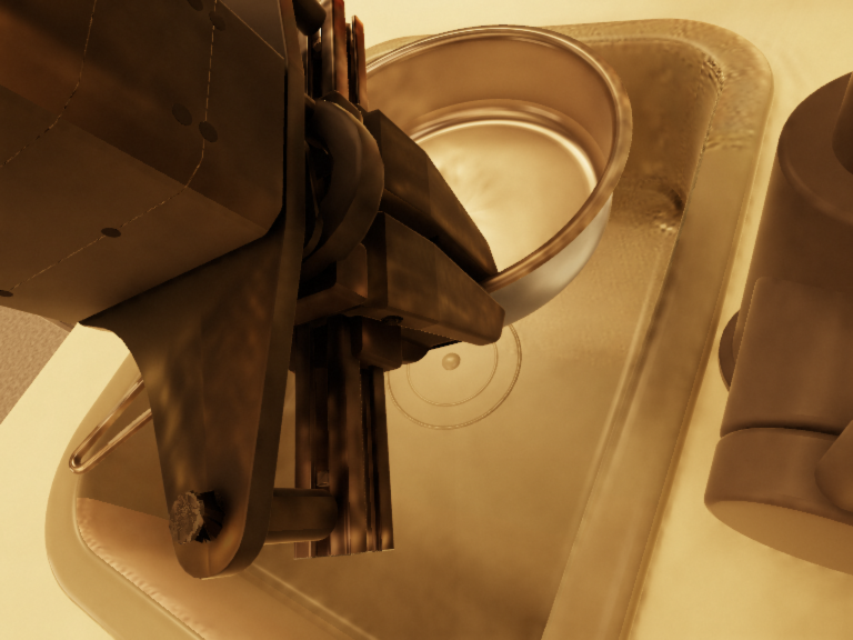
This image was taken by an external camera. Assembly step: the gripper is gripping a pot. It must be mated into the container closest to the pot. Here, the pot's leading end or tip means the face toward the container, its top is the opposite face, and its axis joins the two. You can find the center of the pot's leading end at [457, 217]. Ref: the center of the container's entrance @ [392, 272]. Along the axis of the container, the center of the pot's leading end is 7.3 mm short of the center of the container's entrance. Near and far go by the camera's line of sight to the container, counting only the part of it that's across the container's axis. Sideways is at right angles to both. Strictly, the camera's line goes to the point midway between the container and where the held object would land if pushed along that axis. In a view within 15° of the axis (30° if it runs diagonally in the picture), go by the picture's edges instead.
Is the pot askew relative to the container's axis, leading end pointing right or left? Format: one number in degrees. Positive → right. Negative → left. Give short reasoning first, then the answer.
Leading end at [457, 217]
30 mm back along its center line: [426, 142]
If it were straight, that would be at [423, 142]
The difference has a component of 2.4 px right
At about 3.9 px/mm, that's 2.4 / 3.9 = 0.6 mm
Its top leans asin(0.6 / 30) = 1° that way, so its leading end points left
Answer: -1
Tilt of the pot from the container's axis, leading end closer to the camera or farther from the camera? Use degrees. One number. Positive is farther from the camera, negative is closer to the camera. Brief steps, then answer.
If it were straight, the pot would be seen about 45° from end-on
It's seen about 44° from end-on
Its top leans 45 - 44 = 1° closer to the camera, so its leading end points farther from the camera
Answer: +1
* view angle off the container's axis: 44 degrees
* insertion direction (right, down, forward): [0.34, 0.50, 0.79]
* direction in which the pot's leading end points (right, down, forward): [0.31, 0.49, 0.81]
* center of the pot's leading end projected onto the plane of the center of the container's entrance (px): [464, 232]
